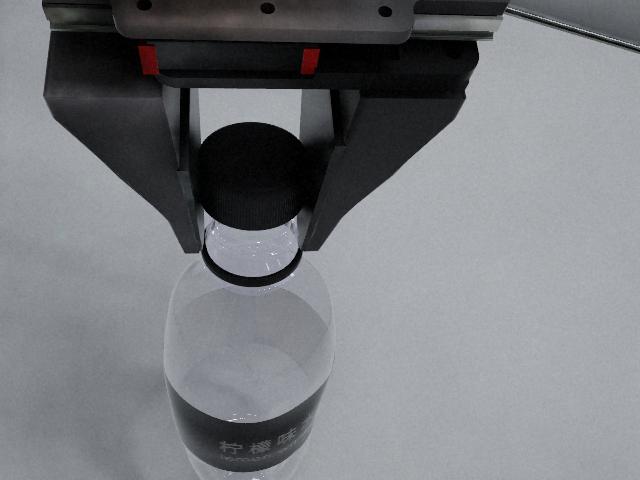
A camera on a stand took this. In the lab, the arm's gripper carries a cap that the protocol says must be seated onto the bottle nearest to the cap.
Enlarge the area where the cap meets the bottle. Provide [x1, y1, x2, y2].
[120, 110, 310, 300]
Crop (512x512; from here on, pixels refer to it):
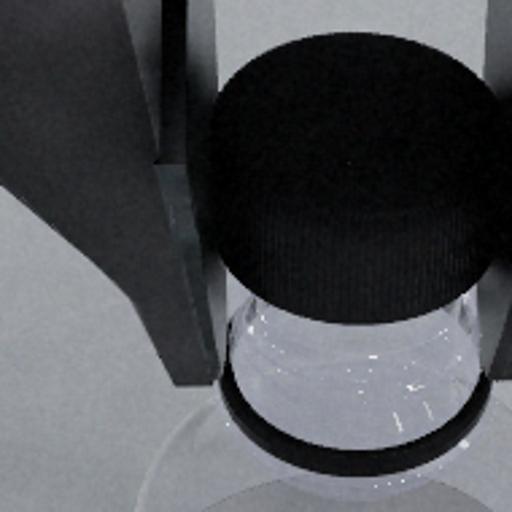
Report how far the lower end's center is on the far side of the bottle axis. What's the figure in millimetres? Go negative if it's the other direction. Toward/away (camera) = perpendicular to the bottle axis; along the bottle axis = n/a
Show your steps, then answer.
Lower end at (357, 222), bottle at (360, 271)
Gap along the axis ≈ 5.4 mm
Pushed straight on, it lands at (356, 259)
Its miss has a component of 12.1 px to the far side
Scale that way ≈ 6.67 px/mm
Offset = 12.1 / 6.67 = 1.8 mm
Answer: 1.8
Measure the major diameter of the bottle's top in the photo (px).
235 px
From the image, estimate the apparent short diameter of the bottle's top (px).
165 px
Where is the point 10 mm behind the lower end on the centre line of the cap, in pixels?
(359, 149)
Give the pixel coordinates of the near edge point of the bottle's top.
(357, 358)
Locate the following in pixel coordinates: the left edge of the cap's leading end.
(211, 216)
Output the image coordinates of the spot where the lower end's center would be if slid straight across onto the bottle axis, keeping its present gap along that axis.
(361, 234)
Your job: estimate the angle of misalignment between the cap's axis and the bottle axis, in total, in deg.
0 degrees
